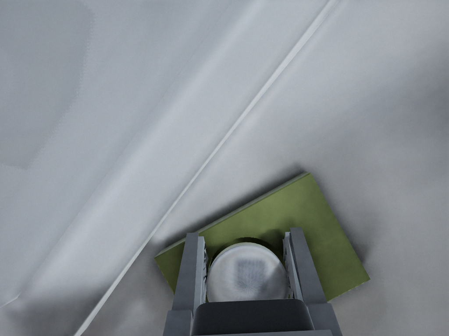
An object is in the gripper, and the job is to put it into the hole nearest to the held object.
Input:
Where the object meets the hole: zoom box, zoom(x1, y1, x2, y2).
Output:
zoom(180, 196, 320, 336)
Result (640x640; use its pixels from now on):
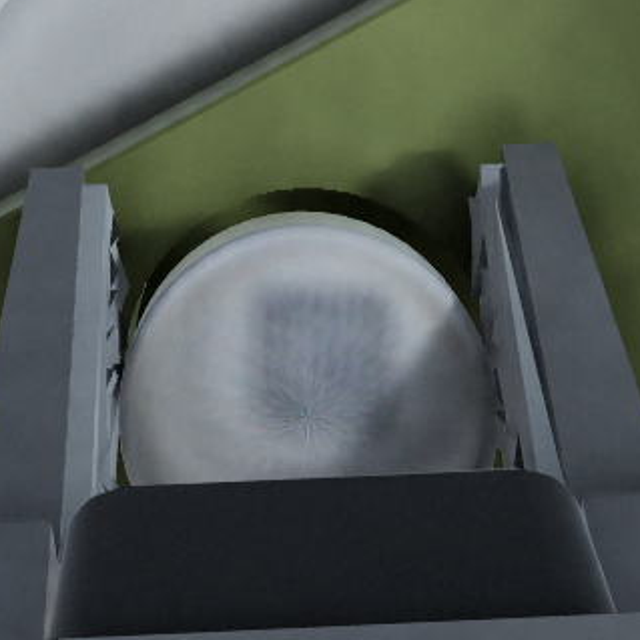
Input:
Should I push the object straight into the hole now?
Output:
Not yet. Tilt the object's back end 7° away from the camera, pivoting on its leading end. Then guide it straight in.
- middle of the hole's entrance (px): (308, 372)
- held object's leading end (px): (304, 391)
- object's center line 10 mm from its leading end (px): (307, 409)
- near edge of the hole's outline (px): (327, 189)
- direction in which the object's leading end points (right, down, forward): [0.03, 0.11, 0.99]
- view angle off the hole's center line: 15°
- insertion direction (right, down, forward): [0.08, -0.02, 1.00]
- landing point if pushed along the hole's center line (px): (307, 369)
